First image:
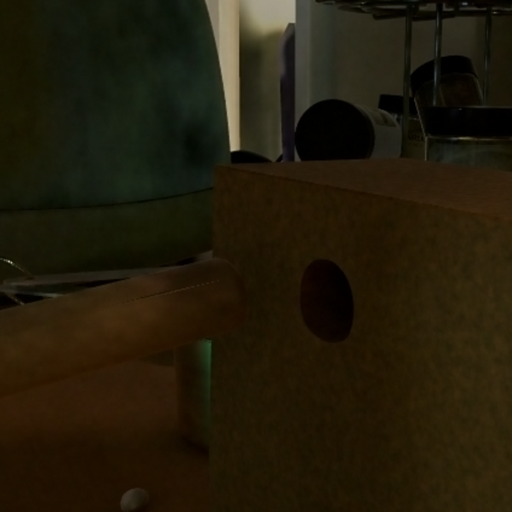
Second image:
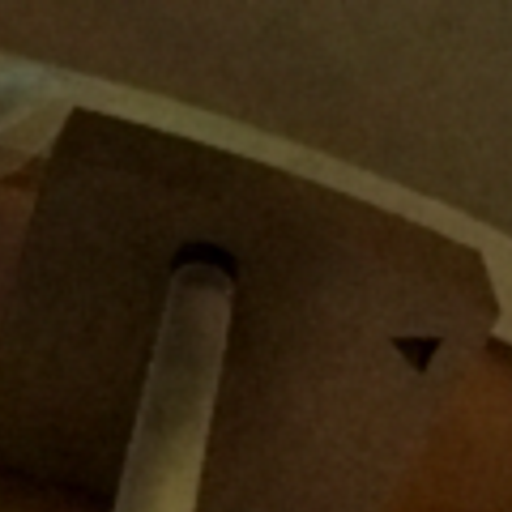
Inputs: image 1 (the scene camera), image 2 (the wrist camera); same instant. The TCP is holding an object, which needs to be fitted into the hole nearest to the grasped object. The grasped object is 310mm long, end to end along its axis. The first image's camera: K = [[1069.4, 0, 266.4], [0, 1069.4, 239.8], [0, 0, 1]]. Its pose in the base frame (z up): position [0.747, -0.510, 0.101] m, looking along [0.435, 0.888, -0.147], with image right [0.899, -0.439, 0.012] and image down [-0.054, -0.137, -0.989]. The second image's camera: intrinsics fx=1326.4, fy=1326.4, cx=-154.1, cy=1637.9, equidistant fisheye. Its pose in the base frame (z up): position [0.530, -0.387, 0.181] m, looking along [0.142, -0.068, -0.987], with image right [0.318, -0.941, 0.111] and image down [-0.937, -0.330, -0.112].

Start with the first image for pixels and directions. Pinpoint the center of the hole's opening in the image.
x=325, y=302
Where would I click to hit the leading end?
x=237, y=292
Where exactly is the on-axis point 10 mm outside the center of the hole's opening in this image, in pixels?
x=268, y=309
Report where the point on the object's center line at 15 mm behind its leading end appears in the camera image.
x=140, y=317
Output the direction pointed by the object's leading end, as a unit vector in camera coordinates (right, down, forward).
[0.84, -0.20, 0.50]
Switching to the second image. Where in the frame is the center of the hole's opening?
x=204, y=268
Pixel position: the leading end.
x=203, y=279
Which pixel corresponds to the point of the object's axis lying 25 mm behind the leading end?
x=191, y=336
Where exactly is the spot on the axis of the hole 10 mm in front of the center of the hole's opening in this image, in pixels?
x=202, y=283
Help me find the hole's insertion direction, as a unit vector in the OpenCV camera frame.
[0.22, -0.97, 0.13]
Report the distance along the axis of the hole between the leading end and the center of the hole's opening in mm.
15 mm
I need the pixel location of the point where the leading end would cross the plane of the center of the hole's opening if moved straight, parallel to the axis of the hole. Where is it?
x=206, y=256
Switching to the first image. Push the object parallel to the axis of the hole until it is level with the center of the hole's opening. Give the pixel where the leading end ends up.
x=324, y=282
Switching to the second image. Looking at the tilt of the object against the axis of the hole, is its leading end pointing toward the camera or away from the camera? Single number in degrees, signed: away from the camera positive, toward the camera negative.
-8
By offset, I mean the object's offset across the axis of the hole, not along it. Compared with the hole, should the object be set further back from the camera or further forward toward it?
Further back
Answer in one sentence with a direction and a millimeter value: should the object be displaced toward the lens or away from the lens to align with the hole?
It should be displaced 3 mm away from the lens.
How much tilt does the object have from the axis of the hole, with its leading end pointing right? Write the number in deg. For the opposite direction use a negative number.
1
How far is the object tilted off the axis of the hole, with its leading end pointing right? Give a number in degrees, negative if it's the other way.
1
